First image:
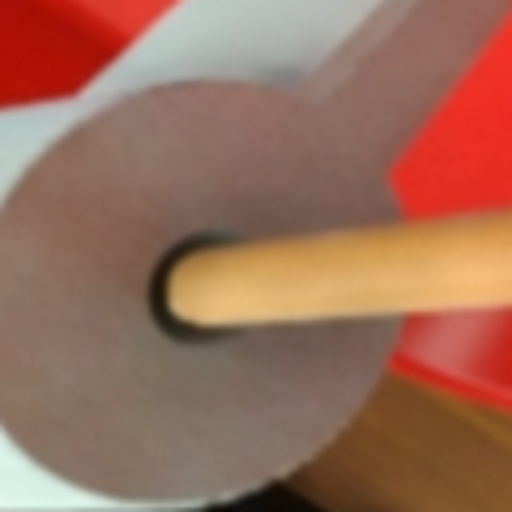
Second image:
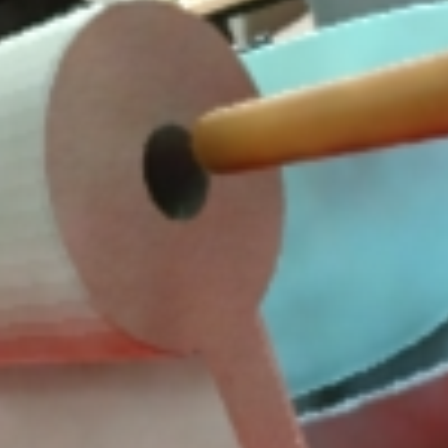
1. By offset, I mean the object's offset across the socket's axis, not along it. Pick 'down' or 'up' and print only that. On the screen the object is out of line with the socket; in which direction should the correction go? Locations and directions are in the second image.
down
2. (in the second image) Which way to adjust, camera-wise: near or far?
Near.
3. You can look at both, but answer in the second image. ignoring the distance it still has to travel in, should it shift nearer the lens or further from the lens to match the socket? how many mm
nearer the lens, 1 mm
